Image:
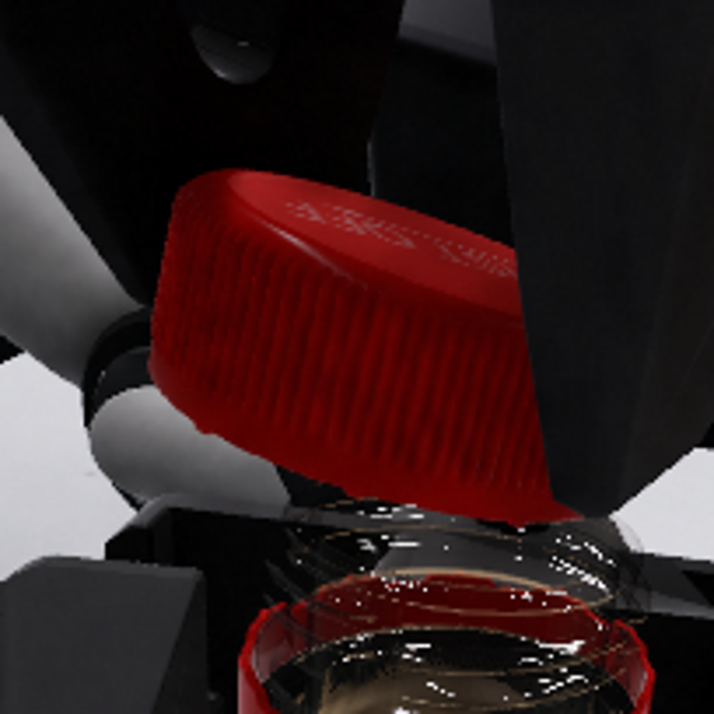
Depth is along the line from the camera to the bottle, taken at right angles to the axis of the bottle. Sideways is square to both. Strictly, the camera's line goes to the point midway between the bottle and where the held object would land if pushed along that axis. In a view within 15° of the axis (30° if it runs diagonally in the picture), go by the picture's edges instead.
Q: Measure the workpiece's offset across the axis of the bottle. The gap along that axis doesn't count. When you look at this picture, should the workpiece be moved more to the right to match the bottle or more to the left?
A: right
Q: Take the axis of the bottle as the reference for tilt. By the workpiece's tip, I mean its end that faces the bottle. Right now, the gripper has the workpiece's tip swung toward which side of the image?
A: Left
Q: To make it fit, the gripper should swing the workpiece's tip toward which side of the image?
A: Right
